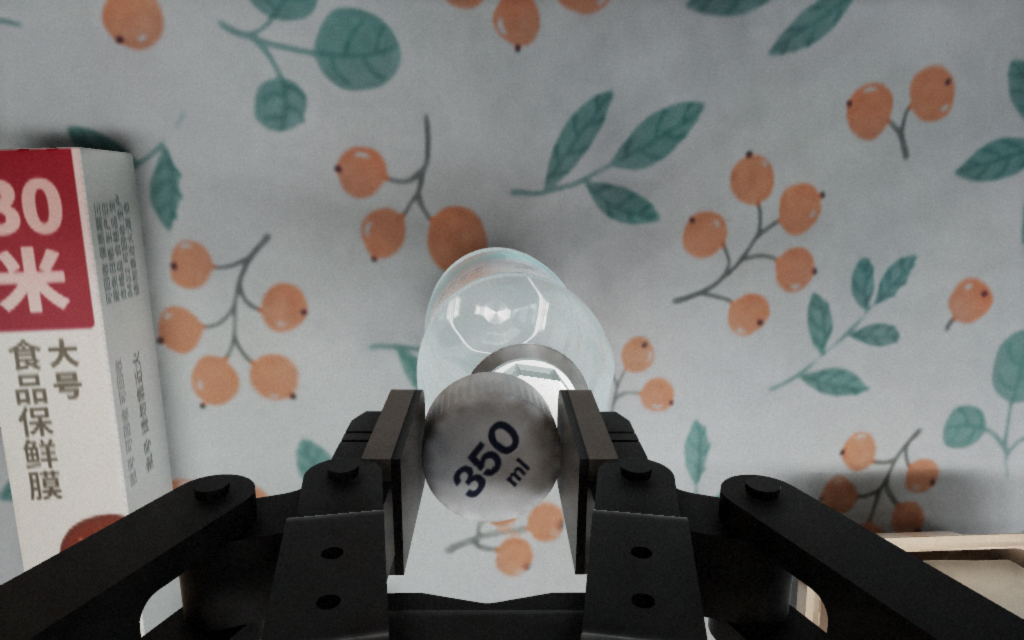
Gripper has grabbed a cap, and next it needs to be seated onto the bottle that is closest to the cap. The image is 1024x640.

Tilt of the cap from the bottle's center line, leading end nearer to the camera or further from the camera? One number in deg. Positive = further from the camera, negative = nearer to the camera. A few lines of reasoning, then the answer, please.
Leading end at [489, 433]
10 mm back along its center line: [491, 452]
If it were straight, that would be at [490, 448]
The difference has a component of 3.4 px further from the camera
At about 4.45 px/mm, that's 3.4 / 4.45 = 0.8 mm
Its back end leans asin(0.8 / 10) = 5° that way, so its leading end points nearer to the camera
=> -5
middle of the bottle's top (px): [531, 425]
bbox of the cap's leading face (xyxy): [423, 371, 553, 492]
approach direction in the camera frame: [-0.07, -0.18, 0.98]
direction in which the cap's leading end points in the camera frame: [-0.09, -0.25, 0.96]
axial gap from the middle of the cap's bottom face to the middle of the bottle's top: 1.8 mm
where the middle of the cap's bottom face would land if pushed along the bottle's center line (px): [488, 430]
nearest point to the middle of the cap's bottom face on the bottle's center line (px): [532, 428]
